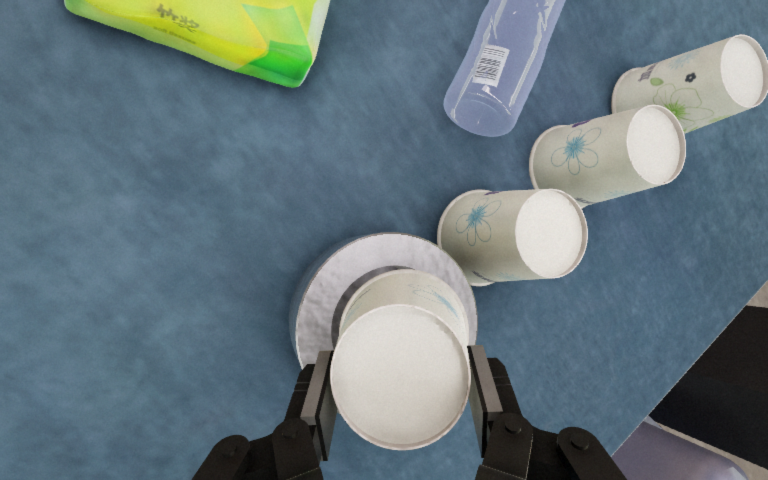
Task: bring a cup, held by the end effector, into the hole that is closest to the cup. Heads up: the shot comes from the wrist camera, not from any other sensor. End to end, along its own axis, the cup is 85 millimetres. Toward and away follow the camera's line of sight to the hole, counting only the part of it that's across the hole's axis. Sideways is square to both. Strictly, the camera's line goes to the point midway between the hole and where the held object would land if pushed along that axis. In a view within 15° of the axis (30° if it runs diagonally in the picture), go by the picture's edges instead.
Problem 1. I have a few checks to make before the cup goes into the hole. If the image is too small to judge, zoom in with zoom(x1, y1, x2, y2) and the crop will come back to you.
zoom(220, 50, 600, 430)
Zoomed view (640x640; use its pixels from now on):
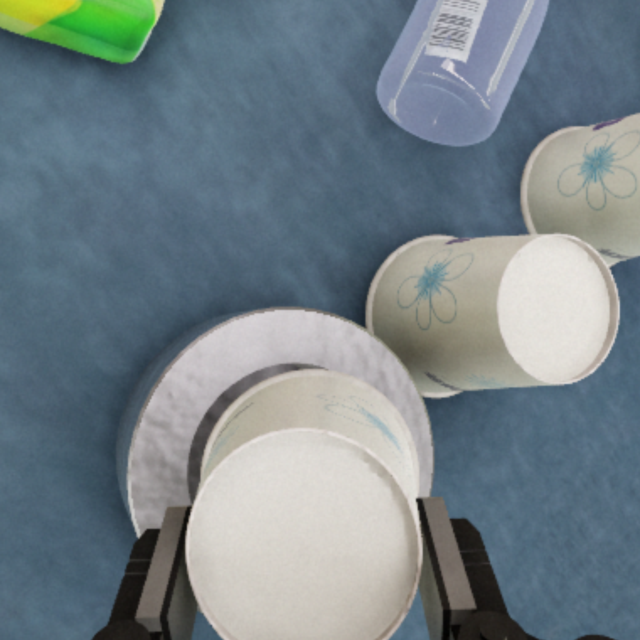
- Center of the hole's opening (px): (292, 468)
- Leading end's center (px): (312, 480)
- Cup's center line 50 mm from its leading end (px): (309, 514)
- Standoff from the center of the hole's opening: 17.8 mm
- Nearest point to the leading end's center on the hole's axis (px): (308, 477)

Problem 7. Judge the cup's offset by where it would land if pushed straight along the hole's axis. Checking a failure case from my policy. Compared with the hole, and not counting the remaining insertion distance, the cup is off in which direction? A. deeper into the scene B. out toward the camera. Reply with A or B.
A

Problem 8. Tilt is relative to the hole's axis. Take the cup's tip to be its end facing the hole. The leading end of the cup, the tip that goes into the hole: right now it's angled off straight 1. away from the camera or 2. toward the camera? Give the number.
1
